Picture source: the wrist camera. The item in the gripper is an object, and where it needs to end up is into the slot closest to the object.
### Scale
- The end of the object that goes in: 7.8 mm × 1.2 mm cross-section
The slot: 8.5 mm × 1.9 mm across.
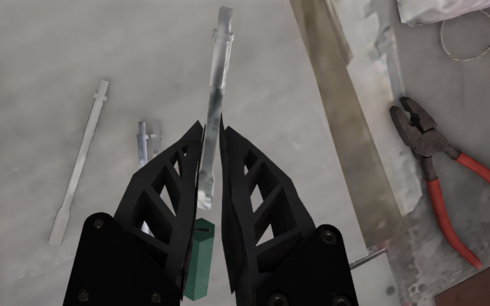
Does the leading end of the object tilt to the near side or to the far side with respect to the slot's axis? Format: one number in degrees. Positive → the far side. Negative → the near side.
2
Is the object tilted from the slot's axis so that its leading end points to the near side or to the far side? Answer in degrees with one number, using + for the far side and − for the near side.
2
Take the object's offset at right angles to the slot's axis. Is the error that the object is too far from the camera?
No
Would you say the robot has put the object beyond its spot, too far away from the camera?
No
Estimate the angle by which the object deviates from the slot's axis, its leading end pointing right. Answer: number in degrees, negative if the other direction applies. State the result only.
-1
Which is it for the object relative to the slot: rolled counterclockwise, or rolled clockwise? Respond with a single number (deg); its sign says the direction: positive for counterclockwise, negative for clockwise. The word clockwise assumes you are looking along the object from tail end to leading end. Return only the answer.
-17
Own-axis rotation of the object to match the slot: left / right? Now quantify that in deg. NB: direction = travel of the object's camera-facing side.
right, 17°
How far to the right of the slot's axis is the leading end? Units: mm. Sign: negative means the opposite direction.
-0.2
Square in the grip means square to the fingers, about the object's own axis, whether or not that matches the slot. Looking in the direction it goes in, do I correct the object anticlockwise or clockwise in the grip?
anticlockwise
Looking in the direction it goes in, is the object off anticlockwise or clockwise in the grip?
clockwise
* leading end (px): (202, 208)
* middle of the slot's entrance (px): (200, 229)
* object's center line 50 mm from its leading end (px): (213, 121)
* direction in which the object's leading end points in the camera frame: [-0.15, 0.75, 0.64]
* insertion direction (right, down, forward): [-0.13, 0.78, 0.62]
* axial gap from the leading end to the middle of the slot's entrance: 19.2 mm
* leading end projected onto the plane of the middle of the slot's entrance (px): (199, 235)
